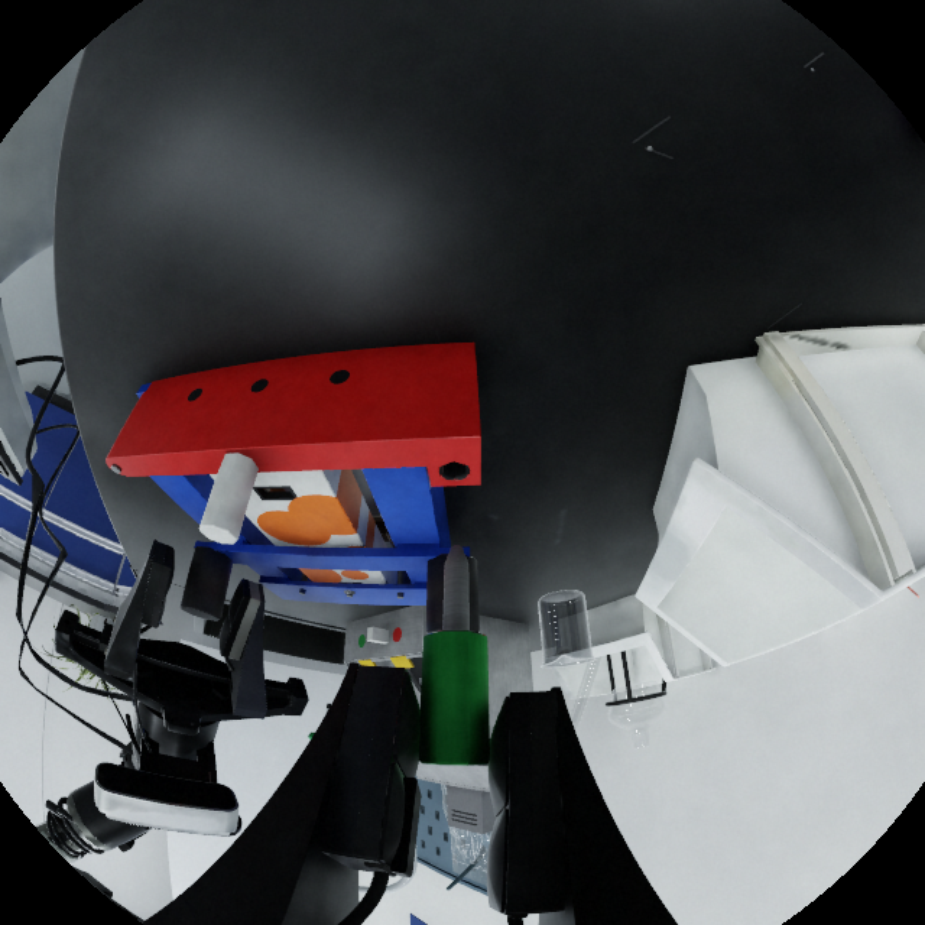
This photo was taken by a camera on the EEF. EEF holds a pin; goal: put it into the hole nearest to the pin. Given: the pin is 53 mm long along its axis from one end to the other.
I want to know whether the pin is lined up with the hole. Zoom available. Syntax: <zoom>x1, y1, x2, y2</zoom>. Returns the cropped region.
<zoom>270, 430, 560, 720</zoom>
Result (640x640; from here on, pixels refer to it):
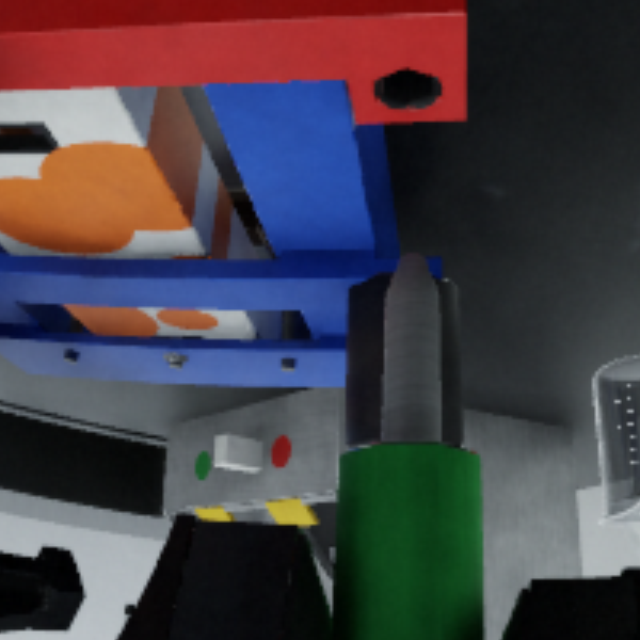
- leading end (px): [413, 258]
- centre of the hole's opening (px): [407, 91]
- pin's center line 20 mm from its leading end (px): [411, 422]
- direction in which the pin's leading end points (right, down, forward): [0.00, -0.74, 0.67]
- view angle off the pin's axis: 60 degrees
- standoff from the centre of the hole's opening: 26.6 mm
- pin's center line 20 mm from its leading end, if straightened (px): [415, 427]
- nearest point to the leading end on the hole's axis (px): [409, 273]
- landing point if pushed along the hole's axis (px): [411, 71]
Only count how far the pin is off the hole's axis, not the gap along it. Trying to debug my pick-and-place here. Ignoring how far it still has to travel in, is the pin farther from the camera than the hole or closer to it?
Closer
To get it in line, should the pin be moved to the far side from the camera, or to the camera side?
To the far side from the camera, 4.6 mm.
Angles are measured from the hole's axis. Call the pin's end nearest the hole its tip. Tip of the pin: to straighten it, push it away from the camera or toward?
Toward
